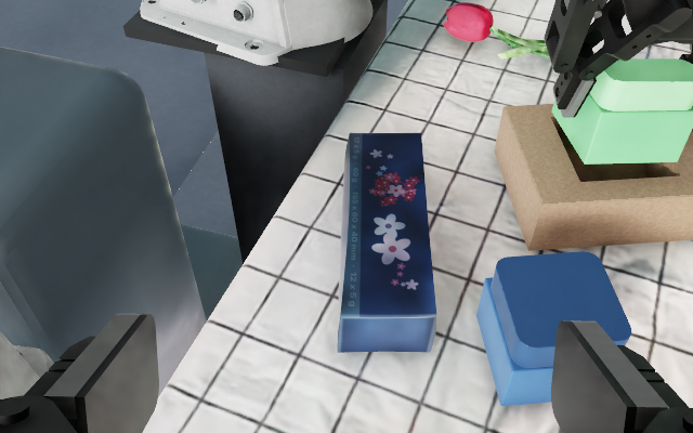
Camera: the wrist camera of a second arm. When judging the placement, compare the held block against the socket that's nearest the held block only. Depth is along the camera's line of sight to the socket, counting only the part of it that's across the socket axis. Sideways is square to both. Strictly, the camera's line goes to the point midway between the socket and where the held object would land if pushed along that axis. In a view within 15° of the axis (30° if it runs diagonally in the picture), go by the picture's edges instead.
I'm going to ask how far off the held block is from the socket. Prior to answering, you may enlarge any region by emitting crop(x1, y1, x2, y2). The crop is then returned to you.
crop(443, 0, 693, 250)
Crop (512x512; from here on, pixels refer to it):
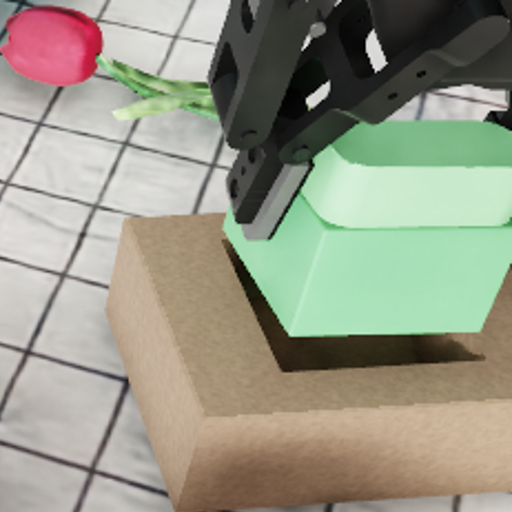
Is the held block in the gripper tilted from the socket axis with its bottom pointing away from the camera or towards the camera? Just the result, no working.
towards
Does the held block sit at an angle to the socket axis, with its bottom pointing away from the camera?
no
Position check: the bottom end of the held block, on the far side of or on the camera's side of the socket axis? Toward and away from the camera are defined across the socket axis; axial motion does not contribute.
camera's side
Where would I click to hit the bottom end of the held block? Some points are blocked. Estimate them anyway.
(345, 278)
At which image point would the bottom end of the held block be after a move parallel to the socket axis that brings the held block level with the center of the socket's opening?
(334, 307)
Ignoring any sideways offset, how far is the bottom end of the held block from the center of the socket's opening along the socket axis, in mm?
13 mm
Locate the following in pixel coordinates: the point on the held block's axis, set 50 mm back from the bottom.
(395, 138)
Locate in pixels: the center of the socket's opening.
(347, 297)
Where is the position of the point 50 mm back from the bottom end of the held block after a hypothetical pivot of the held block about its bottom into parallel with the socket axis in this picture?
(393, 149)
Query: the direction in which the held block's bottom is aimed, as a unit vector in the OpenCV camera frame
[-0.05, 0.76, 0.65]
